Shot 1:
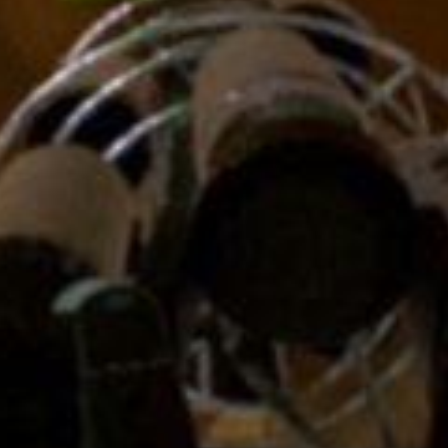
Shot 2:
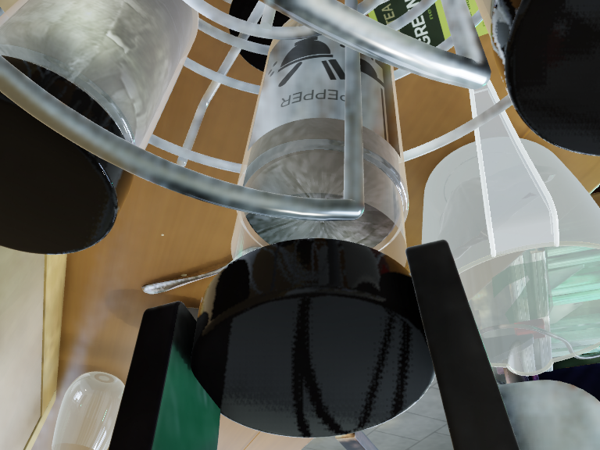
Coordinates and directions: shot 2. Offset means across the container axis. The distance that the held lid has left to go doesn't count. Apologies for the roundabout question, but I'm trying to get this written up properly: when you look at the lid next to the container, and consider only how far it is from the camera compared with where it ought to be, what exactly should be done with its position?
Move it farther from the camera

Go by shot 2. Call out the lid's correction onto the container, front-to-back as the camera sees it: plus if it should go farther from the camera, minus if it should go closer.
+2.0 mm

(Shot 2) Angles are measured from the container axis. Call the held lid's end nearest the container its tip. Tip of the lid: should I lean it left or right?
Right.

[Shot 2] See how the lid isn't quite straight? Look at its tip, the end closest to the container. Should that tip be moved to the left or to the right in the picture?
Right

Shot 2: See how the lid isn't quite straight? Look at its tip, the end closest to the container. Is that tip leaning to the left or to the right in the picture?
Left

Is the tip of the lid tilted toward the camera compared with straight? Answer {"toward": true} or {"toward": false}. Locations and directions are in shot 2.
{"toward": false}

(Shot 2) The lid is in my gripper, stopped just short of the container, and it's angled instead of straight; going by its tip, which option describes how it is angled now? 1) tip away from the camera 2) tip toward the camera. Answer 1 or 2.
1
